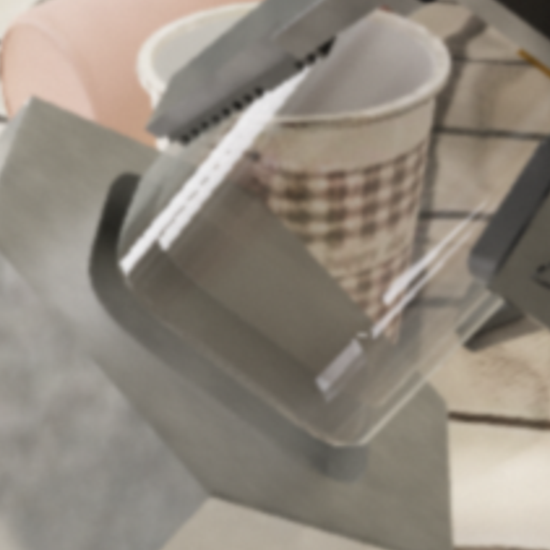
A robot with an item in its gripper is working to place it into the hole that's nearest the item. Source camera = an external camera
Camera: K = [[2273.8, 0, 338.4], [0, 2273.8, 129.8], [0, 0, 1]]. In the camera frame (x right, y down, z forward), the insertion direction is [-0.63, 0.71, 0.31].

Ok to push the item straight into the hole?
Not yet. Turn the item 3° counterclockwise, as seen from its tail end. Then push it straight in.

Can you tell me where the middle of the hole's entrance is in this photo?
[236, 321]

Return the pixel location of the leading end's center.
[245, 312]

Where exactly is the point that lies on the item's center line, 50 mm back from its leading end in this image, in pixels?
[417, 117]

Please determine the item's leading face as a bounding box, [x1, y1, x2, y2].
[101, 166, 370, 472]

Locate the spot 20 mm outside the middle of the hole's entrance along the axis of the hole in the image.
[304, 246]

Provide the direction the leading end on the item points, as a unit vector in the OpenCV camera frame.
[-0.63, 0.72, 0.29]

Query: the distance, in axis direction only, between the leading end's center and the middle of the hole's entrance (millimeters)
2 mm

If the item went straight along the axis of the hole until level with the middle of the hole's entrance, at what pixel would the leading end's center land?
[238, 320]

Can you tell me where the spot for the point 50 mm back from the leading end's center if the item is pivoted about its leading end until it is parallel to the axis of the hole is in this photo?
[419, 120]
